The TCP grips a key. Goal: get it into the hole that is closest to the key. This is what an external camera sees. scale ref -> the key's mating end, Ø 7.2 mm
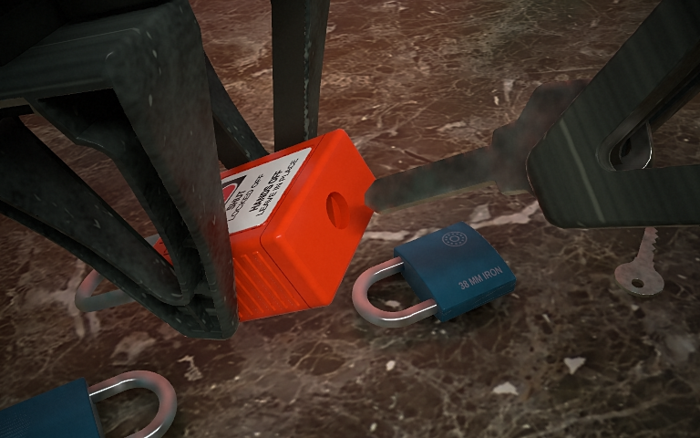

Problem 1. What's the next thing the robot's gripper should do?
Shift the key 1.6 mm away from the viewer. Then slide it straight in.

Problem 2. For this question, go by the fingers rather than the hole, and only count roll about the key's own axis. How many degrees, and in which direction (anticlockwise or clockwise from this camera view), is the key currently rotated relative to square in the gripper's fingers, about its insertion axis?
14°, clockwise

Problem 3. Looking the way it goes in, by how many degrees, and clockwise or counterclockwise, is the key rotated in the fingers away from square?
It's rotated 14° clockwise away from square.

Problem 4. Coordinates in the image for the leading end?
(366, 200)

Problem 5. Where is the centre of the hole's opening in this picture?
(338, 210)

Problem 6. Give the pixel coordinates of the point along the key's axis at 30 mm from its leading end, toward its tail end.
(501, 161)

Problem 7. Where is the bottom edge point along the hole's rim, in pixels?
(343, 229)

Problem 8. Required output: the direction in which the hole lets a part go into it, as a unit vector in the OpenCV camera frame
[-0.80, 0.22, 0.56]

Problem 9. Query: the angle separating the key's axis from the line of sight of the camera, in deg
58 deg

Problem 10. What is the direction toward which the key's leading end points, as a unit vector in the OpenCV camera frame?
[-0.80, 0.22, 0.56]

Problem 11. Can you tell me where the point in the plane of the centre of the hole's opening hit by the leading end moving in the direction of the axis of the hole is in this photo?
(333, 210)

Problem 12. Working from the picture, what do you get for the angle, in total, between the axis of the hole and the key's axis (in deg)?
0 deg
